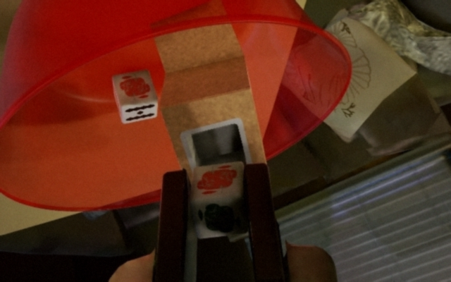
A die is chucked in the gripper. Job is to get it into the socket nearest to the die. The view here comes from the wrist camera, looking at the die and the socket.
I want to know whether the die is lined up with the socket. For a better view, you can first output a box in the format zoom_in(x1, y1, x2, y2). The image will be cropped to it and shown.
zoom_in(150, 90, 320, 260)
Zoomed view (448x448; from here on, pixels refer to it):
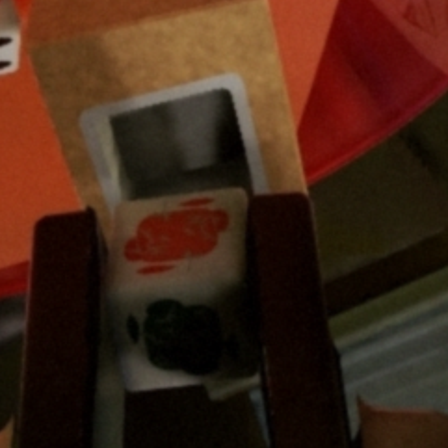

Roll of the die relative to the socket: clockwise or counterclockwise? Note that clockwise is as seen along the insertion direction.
Clockwise

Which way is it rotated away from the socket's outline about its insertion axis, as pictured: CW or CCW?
CW

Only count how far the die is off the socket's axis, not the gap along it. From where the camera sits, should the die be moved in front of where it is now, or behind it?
in front

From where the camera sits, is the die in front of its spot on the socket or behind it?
behind

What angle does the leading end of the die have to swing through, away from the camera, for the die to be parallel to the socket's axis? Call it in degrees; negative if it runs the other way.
1

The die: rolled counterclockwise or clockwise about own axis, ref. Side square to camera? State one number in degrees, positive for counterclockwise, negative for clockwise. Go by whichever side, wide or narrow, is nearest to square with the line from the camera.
6

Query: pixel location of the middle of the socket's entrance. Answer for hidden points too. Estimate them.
(176, 159)

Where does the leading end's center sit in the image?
(186, 243)

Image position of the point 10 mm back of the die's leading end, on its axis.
(186, 299)

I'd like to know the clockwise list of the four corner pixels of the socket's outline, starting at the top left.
(91, 115), (229, 86), (257, 201), (128, 227)

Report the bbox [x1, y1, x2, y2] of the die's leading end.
[111, 182, 256, 299]

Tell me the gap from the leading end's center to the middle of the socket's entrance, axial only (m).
0.0096

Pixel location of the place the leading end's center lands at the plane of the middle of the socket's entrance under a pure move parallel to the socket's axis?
(183, 195)

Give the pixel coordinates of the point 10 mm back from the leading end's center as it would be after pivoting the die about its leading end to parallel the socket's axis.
(188, 298)
